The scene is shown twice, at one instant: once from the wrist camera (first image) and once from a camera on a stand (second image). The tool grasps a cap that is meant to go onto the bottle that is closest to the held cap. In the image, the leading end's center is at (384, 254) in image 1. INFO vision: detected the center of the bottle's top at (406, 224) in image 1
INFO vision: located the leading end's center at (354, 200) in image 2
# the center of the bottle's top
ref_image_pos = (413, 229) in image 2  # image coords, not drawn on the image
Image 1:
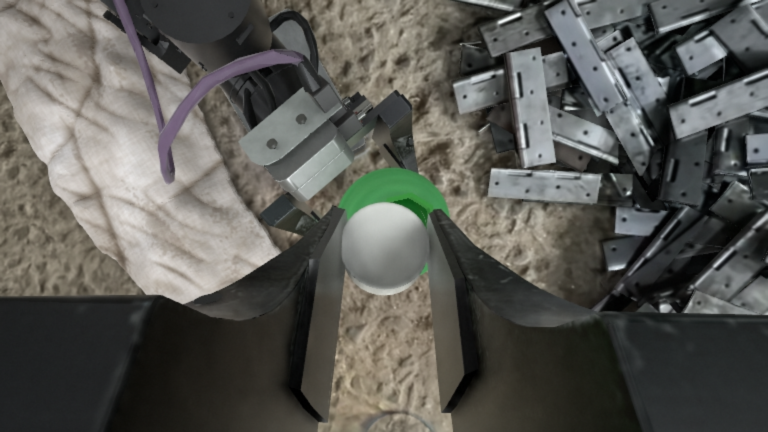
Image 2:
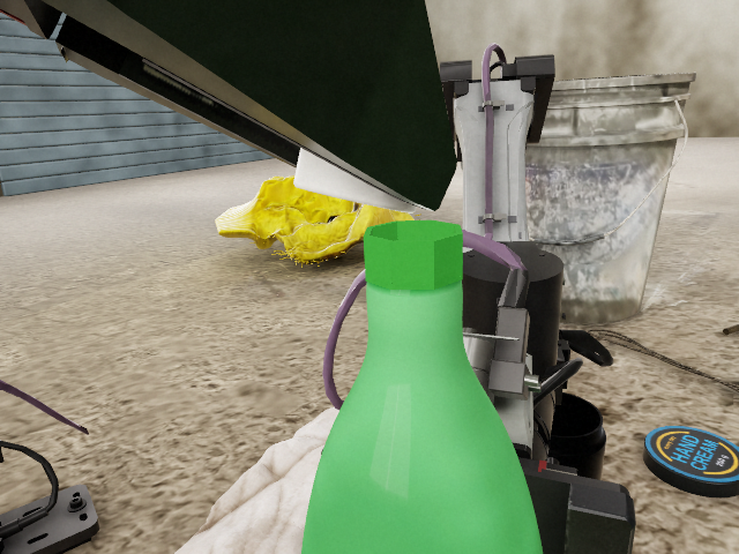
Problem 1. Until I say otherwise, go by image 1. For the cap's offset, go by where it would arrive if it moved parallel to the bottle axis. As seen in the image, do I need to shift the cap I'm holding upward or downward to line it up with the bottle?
upward
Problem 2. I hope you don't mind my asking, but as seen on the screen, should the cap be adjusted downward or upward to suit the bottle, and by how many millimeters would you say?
Upward, 11.0 mm
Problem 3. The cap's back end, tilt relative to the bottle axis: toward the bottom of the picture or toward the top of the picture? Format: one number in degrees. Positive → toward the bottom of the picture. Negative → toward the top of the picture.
-17
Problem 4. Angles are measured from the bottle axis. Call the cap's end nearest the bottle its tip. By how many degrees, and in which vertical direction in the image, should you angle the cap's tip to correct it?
17° up
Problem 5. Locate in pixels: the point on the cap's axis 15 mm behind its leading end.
(385, 243)
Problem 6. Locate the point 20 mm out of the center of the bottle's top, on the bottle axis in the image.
(411, 224)
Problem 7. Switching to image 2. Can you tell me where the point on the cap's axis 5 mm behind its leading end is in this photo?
(358, 179)
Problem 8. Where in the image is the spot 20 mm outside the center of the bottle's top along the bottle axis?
(411, 144)
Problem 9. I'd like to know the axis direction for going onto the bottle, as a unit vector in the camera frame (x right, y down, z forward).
[0.05, 0.95, 0.30]
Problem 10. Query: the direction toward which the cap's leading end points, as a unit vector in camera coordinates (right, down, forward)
[-0.22, 0.96, 0.16]
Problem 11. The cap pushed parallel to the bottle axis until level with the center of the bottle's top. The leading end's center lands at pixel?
(356, 230)
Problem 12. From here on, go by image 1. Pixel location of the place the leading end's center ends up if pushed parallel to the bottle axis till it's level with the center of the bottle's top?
(383, 252)
